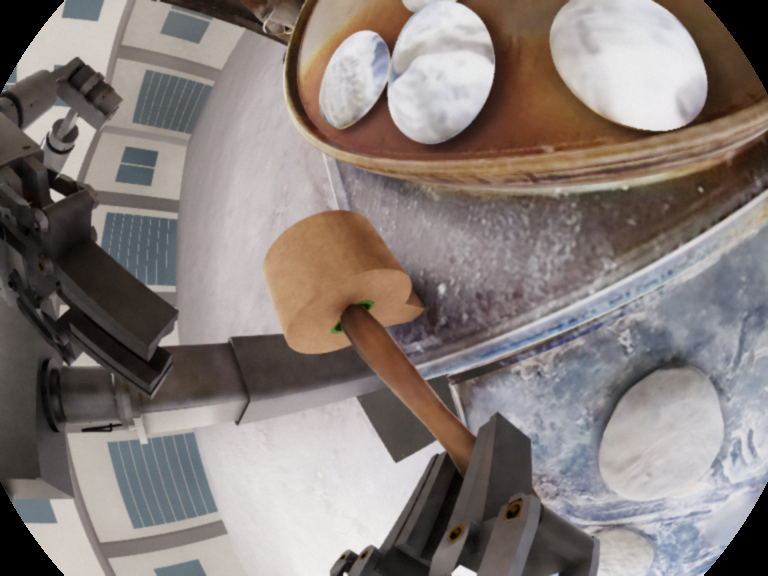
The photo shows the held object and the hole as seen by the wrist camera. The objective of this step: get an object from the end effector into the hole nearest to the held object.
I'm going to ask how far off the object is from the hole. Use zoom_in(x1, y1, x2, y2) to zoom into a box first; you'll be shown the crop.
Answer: zoom_in(250, 230, 490, 470)
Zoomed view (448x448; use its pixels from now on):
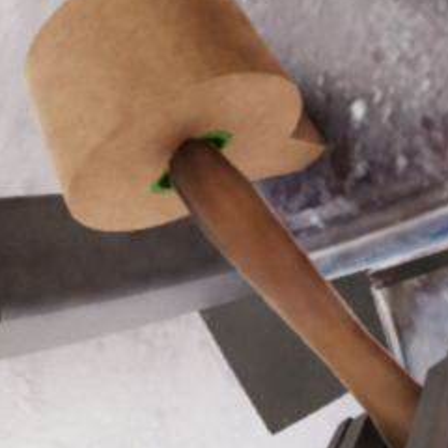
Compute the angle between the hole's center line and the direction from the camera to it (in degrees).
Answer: 64.7°
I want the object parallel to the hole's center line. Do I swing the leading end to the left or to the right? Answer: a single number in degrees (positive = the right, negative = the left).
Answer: 10.3
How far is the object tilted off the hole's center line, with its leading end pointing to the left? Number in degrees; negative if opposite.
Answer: 10.3
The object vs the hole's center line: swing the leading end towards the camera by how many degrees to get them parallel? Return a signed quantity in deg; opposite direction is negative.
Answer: -2.8
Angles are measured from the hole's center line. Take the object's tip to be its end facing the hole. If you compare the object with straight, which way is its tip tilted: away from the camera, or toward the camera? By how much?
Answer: Toward the camera, 2.8 degrees
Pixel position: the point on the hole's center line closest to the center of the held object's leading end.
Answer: (192, 166)
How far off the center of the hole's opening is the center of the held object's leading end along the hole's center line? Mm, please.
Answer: 1.1 mm
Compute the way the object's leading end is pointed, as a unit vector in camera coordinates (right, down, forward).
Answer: [-0.63, -0.68, 0.38]
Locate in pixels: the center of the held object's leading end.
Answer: (178, 148)
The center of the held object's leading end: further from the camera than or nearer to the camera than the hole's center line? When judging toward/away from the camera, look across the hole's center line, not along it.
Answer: nearer
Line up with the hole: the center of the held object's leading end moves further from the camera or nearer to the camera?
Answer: further
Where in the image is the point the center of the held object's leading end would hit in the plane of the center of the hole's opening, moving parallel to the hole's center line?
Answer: (176, 145)
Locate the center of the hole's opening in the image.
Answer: (190, 163)
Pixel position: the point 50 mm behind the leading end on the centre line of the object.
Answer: (296, 289)
